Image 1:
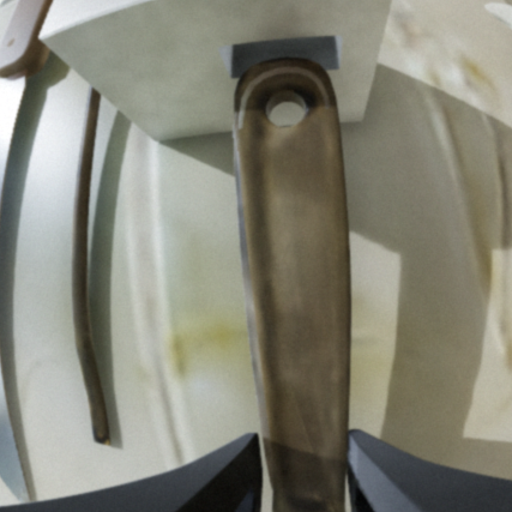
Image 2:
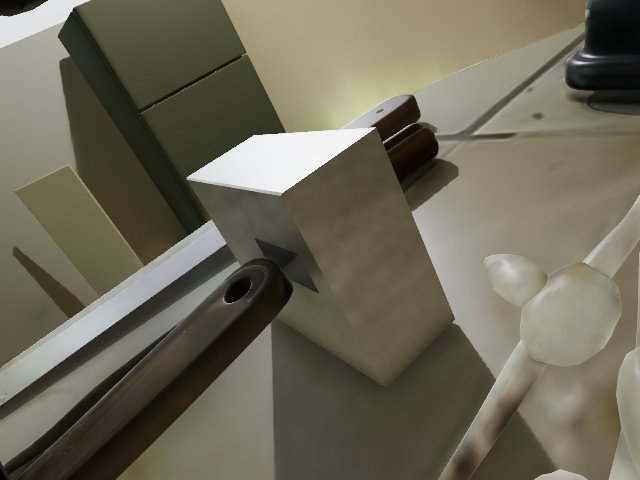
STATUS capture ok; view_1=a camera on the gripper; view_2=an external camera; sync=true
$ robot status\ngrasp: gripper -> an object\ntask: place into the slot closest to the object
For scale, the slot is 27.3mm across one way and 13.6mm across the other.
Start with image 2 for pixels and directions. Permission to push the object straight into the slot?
No. Swing the object's back end 7° toward the top of the picture and 4° toward the viewer, pivoting on its leading end. Then slide it straight in.
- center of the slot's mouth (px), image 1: [282, 57]
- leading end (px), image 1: [283, 63]
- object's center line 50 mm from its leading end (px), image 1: [294, 286]
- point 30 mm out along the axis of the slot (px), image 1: [287, 177]
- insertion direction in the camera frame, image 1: [-0.05, -0.99, 0.12]
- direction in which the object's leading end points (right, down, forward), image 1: [-0.05, -1.00, -0.02]
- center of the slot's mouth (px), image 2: [284, 263]
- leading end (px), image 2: [278, 268]
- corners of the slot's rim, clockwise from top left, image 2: [253, 237], [297, 253], [320, 294], [274, 272]
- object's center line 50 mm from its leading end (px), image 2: [137, 405]
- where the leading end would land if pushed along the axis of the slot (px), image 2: [284, 263]
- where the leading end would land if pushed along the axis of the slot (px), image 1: [283, 56]
